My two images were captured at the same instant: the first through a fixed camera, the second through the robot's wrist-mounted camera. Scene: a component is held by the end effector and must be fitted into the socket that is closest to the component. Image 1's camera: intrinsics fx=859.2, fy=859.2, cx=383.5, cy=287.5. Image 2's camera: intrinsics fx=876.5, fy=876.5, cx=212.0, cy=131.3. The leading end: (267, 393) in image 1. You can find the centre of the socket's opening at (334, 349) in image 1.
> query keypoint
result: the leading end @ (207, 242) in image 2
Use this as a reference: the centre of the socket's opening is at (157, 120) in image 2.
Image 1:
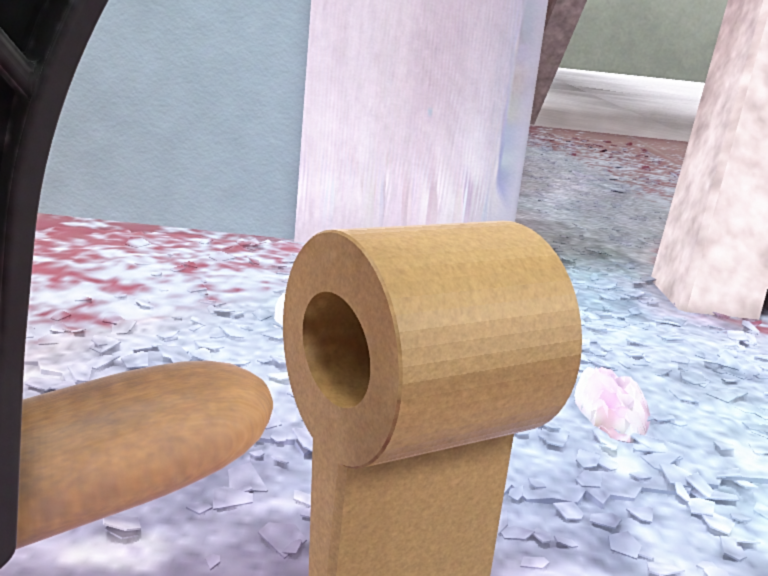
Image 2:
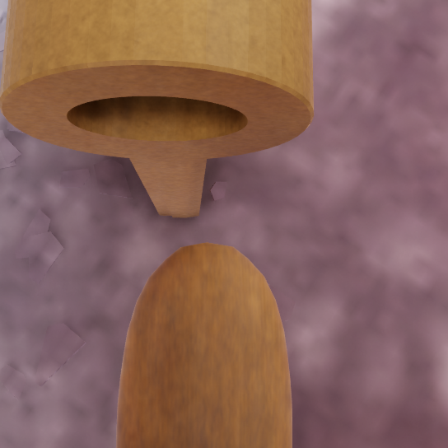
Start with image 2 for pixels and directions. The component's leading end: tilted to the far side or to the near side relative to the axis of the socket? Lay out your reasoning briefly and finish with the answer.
If it were straight, the component would be seen about 80° from end-on
It's seen about 89° from end-on
Its rear end leans 89 - 80 = 9° to the far side, so its leading end points to the near side
Answer: Near side
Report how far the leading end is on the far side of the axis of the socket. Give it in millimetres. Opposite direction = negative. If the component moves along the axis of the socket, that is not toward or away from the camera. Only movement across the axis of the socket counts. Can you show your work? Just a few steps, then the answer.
Image 2: leading end at (207, 242), socket at (157, 120)
Image 1: leading end at (267, 393), socket at (334, 349)
Let g be the gap along the axis, d the offset away from image 2's camera, and s the offset to the right in image 2
s ≈ 9.1 mm
In image 2 it looks 20.5 mm out along the axis: 0.95 g + 0.3 d - 0.01 s = 20.5
In image 1 it looks 7.2 mm across the axis (down is positive): 0.9 d + 0.43 s = 7.2
Solving: g = 20.5 mm, d = 3.7 mm
Answer: +3.7
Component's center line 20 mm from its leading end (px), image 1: (173, 423)
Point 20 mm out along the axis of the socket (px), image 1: (252, 360)
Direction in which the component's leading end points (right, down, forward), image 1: [0.84, -0.23, 0.48]
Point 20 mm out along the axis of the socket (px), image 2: (153, 234)
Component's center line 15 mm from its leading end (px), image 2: (206, 331)
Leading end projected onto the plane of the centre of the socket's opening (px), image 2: (209, 127)
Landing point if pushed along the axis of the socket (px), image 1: (352, 379)
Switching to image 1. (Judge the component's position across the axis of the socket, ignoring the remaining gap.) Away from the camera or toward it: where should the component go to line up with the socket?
Away from it
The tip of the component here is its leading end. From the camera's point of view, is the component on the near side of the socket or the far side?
The near side.
